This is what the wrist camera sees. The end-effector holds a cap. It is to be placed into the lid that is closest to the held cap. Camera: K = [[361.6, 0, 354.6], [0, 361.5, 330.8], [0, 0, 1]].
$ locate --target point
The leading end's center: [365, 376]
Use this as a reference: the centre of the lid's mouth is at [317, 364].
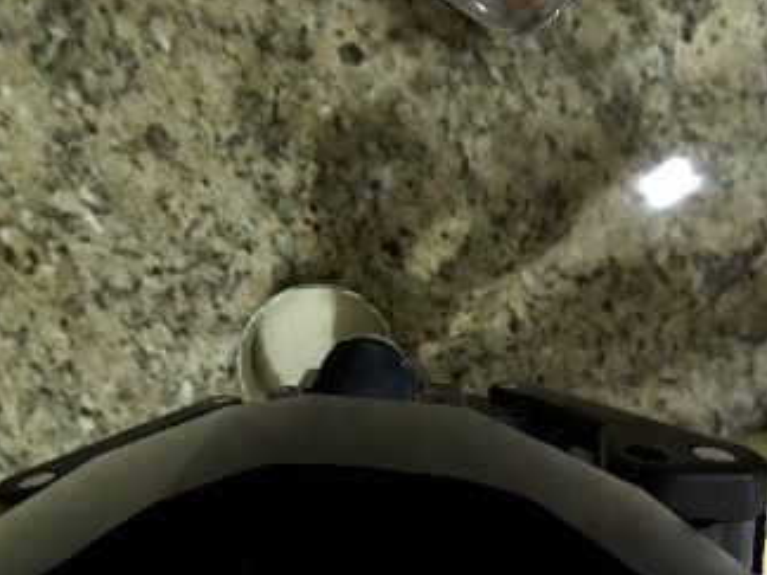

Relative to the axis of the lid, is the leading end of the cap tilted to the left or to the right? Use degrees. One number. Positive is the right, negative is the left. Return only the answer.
4
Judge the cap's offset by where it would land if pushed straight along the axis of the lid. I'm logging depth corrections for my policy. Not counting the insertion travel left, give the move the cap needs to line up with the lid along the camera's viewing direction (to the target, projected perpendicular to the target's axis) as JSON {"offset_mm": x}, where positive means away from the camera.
{"offset_mm": -3}
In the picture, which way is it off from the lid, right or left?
right
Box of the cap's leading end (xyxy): [321, 332, 409, 418]
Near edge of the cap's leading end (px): [368, 332]
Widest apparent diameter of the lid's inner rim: 154 px
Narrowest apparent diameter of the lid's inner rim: 147 px
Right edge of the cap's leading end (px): [409, 379]
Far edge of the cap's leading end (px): [362, 418]
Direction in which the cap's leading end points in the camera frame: [0.05, -0.14, 0.99]
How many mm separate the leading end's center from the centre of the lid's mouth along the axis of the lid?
Can't tell exactly from this far: about 0 to 12 mm. A closer look would settle it.
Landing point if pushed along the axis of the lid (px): [364, 374]
